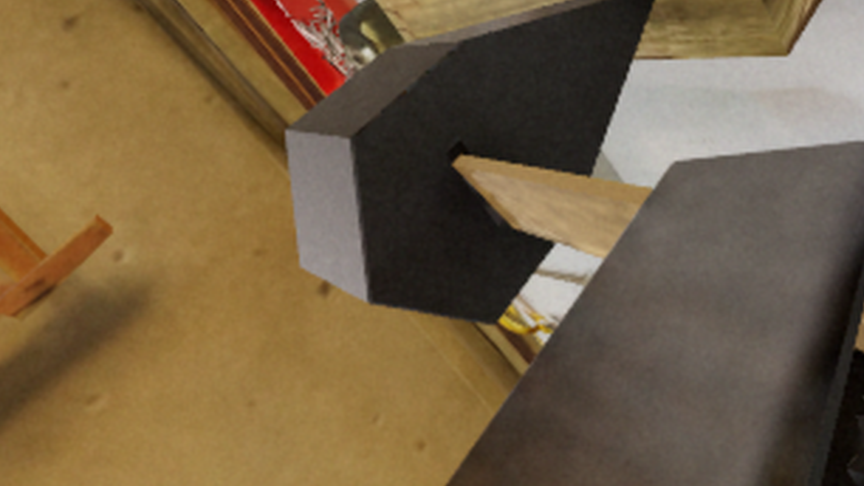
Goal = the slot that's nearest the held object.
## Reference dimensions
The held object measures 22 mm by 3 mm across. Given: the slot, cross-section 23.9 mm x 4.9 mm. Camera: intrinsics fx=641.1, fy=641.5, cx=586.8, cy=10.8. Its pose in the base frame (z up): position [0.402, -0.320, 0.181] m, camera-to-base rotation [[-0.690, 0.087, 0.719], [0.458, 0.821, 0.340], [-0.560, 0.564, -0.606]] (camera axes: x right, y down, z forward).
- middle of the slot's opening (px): (479, 183)
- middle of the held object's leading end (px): (487, 191)
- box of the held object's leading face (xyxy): [451, 154, 521, 227]
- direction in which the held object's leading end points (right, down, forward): [-0.55, 0.12, 0.83]
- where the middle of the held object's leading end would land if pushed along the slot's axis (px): (472, 188)
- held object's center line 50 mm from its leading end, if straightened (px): (651, 224)
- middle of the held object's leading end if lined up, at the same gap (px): (495, 186)

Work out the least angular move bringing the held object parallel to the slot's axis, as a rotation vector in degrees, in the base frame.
[0, -7, -7]

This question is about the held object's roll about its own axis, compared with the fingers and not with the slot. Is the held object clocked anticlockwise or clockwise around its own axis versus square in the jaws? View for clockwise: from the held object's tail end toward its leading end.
anticlockwise

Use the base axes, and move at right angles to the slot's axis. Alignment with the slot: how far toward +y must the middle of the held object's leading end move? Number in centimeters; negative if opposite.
0.0

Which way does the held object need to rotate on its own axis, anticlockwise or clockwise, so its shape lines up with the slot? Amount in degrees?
clockwise, 6.0°

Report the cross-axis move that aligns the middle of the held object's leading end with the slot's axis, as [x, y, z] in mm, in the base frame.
[0.0, 0.5, -2.3]

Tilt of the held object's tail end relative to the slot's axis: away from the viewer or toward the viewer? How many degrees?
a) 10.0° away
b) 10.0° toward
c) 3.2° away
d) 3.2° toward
b

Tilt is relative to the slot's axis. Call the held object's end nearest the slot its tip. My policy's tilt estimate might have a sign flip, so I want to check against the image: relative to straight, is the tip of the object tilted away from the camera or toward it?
The tip is tilted away from the camera.
